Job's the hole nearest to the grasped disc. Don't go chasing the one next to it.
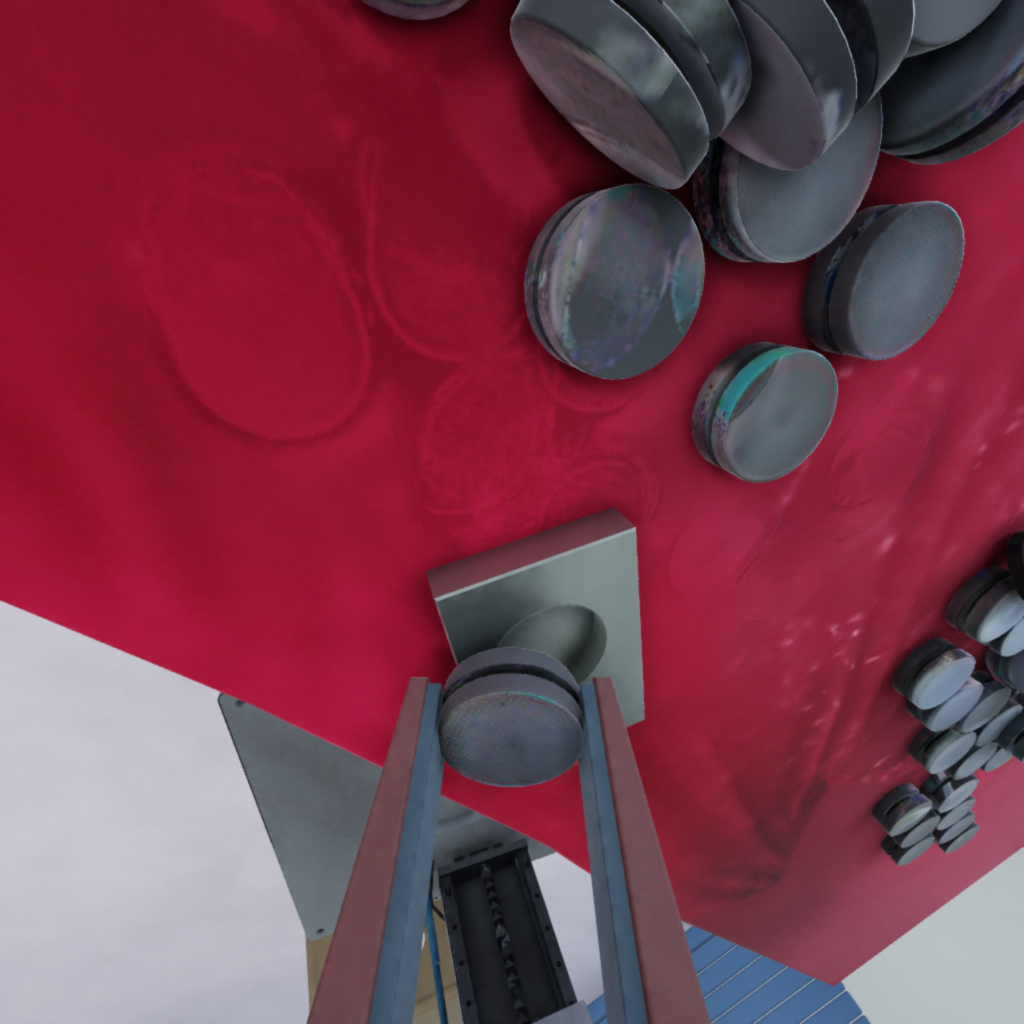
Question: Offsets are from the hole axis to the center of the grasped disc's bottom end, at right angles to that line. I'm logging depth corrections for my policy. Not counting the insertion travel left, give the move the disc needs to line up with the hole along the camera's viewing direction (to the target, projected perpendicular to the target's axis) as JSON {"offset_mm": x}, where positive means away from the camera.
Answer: {"offset_mm": 4.9}

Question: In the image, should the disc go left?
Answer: No

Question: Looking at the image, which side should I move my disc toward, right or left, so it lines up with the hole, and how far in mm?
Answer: Right, 13.4 mm

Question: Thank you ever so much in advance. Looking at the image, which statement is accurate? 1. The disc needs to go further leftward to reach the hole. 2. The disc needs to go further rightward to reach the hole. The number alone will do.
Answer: 2

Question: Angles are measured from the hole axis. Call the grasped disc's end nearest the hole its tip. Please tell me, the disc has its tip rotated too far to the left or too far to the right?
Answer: Too far to the right.

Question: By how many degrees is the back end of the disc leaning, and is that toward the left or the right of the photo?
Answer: 18°, toward the left.

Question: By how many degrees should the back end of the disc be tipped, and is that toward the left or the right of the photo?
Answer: 18°, toward the right.
